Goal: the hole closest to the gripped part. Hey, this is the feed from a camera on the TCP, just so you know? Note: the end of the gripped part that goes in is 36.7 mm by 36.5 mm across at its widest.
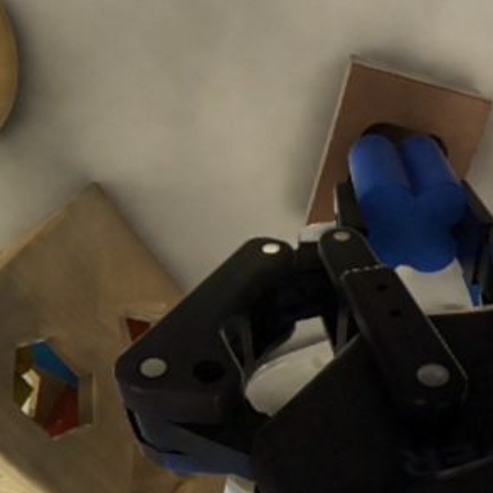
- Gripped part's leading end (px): [392, 176]
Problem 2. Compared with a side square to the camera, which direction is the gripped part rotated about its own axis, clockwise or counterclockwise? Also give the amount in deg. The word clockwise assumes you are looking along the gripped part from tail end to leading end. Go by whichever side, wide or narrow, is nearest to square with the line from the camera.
21.2° clockwise
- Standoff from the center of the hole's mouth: 4 mm
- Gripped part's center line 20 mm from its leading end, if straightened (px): [398, 198]
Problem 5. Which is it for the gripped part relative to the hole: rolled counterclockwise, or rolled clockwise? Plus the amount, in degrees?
13.2° counterclockwise
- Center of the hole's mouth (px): [397, 171]
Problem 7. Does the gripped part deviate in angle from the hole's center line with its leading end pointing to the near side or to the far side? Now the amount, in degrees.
5.5° to the near side
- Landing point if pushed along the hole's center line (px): [391, 172]
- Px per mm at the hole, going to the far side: 2.3
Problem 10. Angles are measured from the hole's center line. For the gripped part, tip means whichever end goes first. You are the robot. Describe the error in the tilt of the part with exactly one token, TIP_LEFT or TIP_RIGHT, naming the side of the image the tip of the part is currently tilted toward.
TIP_LEFT
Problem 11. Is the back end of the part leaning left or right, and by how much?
Right, 1.6°
